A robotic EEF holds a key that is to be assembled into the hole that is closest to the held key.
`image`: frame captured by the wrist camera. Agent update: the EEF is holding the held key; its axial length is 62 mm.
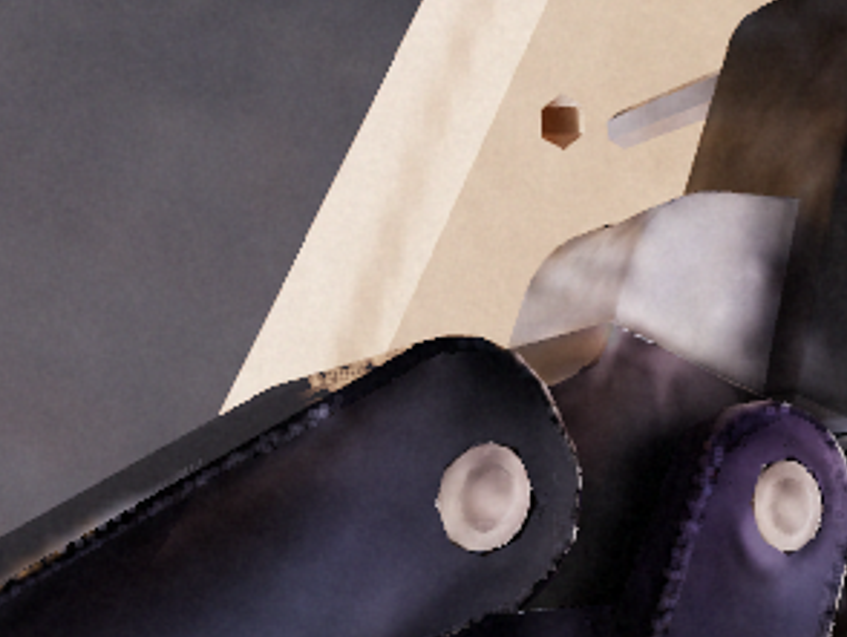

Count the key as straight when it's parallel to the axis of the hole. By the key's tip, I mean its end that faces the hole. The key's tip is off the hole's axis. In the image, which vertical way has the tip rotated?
Down
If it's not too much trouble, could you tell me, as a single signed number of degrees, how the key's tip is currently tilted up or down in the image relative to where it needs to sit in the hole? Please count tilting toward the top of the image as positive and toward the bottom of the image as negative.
-11°
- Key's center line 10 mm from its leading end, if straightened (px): (671,129)
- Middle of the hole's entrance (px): (562,121)
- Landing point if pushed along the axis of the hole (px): (505,131)
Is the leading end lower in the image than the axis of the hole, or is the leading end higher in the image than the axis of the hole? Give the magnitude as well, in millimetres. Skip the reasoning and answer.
1.2 mm lower
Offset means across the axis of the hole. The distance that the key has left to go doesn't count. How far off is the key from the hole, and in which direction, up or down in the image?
1.2 mm down
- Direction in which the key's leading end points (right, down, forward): [-0.52, 0.23, 0.82]
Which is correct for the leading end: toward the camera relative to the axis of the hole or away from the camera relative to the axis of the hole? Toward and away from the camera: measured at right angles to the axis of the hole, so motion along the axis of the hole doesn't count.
Toward
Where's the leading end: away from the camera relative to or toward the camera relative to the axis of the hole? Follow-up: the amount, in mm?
8.8 mm toward
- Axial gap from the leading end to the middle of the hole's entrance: 29.5 mm
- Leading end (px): (622,130)
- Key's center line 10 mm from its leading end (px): (668,111)
